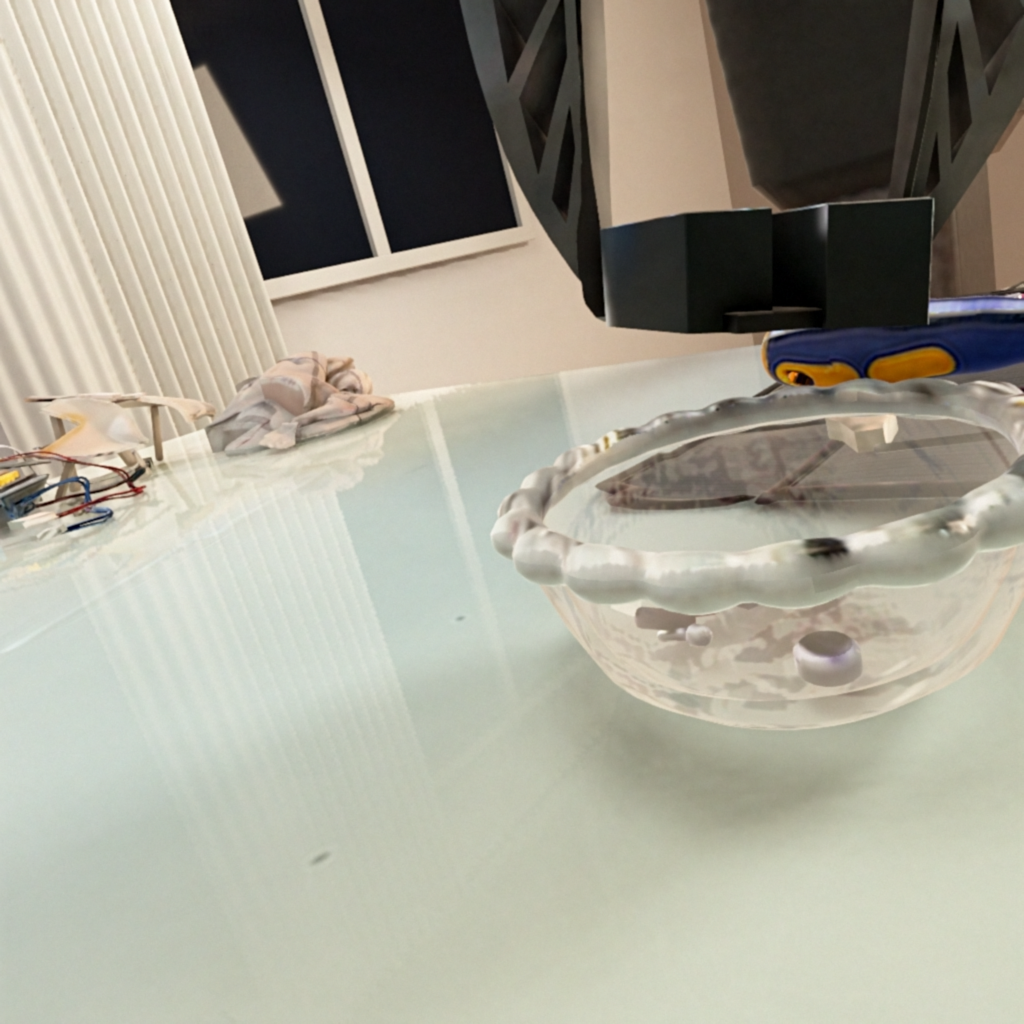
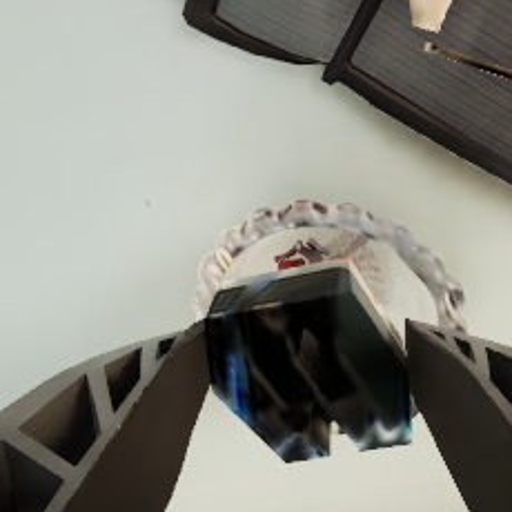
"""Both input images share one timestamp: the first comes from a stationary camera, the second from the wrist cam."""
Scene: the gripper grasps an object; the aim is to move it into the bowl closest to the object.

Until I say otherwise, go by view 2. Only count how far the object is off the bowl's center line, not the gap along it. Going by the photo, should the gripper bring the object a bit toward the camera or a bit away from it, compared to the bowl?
A bit away from the camera, 13.3 mm.
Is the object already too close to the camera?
Yes
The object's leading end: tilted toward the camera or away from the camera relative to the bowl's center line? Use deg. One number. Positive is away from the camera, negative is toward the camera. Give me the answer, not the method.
6
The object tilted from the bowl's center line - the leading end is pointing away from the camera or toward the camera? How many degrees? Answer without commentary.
6° away
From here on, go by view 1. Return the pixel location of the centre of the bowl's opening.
(757, 453)
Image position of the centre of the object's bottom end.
(743, 321)
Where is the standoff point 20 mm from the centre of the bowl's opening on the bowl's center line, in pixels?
(737, 331)
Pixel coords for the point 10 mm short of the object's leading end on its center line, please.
(745, 260)
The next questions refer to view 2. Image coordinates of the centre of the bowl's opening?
(323, 335)
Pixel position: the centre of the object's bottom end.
(314, 344)
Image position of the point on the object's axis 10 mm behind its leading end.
(315, 369)
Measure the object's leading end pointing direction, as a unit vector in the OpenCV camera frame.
[-0.03, -0.38, 0.92]
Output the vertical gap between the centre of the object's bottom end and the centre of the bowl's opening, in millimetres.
19.6
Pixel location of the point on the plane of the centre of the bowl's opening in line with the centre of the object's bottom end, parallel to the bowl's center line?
(325, 301)
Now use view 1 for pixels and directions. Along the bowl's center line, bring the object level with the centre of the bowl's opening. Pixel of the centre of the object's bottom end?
(761, 431)
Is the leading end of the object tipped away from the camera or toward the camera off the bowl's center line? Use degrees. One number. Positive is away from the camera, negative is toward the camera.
-3
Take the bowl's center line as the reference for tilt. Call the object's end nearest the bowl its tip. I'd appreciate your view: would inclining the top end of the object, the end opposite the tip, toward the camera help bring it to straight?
Yes
